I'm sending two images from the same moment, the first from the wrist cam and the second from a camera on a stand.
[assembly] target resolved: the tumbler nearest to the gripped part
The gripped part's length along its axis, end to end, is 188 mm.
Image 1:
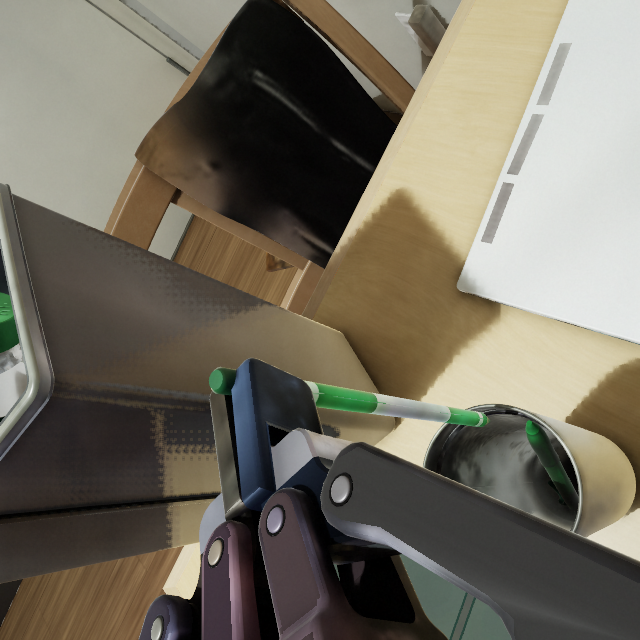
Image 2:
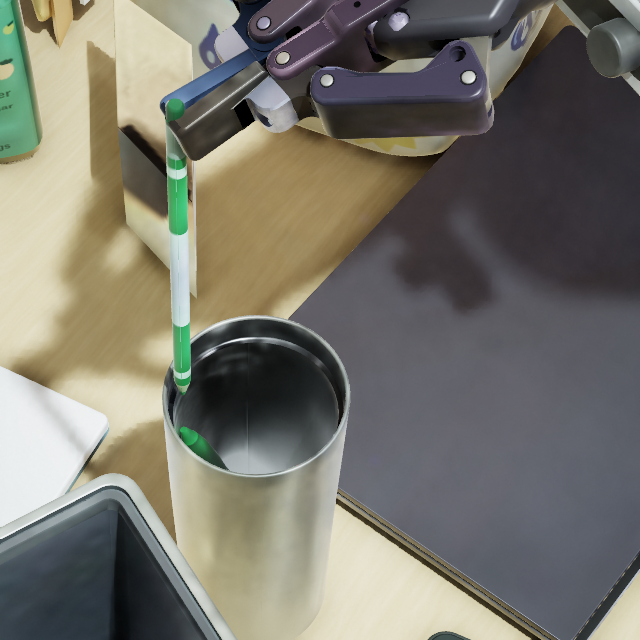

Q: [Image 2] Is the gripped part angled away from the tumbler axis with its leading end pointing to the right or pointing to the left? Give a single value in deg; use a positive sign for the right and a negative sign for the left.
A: -1.0

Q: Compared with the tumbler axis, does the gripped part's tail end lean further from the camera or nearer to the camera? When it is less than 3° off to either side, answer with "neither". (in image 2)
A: neither
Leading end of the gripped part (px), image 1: [488, 420]
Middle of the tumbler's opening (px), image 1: [494, 484]
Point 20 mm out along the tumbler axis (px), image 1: [480, 485]
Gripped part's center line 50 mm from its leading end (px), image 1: [448, 414]
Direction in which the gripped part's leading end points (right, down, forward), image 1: [0.59, 0.20, 0.78]
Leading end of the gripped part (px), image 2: [182, 393]
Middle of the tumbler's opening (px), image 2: [256, 394]
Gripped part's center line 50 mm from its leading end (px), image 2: [181, 328]
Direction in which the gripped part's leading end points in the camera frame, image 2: [-0.05, 0.56, 0.83]
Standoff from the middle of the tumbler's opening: 0.2 mm
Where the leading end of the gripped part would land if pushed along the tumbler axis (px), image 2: [182, 394]
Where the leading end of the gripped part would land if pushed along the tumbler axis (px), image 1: [488, 420]
